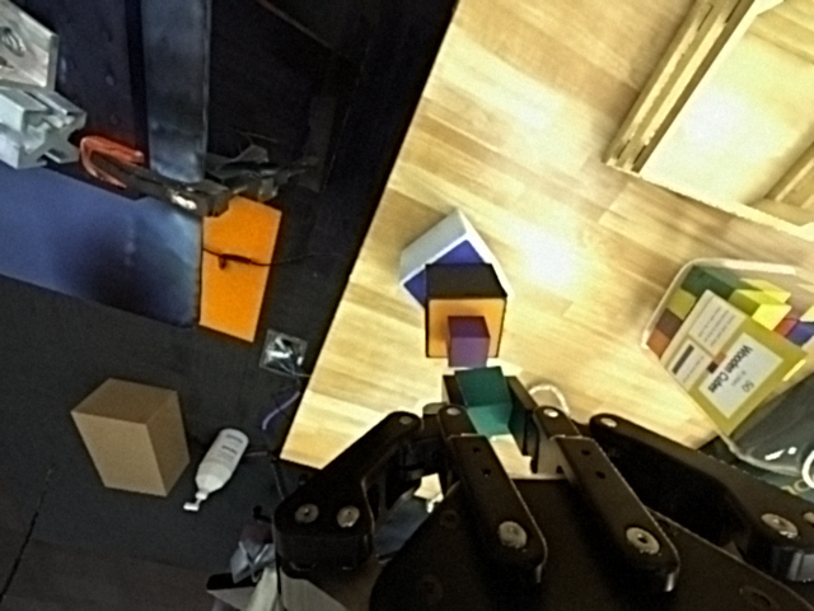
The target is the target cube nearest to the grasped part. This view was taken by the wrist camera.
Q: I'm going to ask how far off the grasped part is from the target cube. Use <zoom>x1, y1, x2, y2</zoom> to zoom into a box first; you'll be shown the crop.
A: <zoom>400, 310, 530, 440</zoom>
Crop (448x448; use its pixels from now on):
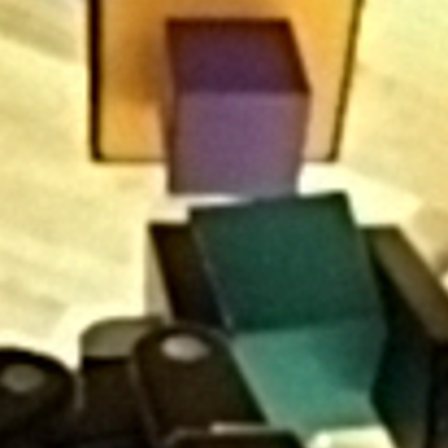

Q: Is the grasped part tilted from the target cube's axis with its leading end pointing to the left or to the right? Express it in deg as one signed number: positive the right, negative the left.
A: 1

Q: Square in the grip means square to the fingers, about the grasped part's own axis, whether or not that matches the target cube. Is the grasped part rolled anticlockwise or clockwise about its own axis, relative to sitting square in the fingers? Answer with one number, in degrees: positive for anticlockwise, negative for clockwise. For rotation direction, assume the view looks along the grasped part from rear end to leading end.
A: 10

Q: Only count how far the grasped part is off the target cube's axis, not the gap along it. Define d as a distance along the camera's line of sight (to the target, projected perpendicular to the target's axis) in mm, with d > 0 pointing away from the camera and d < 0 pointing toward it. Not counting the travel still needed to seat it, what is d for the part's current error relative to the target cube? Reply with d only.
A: -1.8

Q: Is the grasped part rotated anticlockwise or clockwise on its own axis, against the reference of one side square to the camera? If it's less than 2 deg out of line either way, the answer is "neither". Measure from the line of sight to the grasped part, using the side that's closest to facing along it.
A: clockwise

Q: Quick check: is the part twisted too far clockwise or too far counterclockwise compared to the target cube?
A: counterclockwise

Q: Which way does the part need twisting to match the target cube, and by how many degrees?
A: Clockwise, 10°

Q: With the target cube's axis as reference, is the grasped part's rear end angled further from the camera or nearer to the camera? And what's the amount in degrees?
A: further, 3 deg
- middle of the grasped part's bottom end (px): (270, 248)
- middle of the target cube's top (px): (238, 148)
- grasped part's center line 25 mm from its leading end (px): (297, 385)
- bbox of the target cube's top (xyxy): [165, 92, 317, 201]
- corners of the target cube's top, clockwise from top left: (173, 92), (317, 94), (299, 201), (165, 199)
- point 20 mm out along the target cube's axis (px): (254, 227)
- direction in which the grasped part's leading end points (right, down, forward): [0.03, -0.57, 0.82]
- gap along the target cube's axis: 26.9 mm
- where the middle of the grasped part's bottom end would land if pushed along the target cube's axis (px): (247, 139)
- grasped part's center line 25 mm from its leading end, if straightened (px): (298, 379)
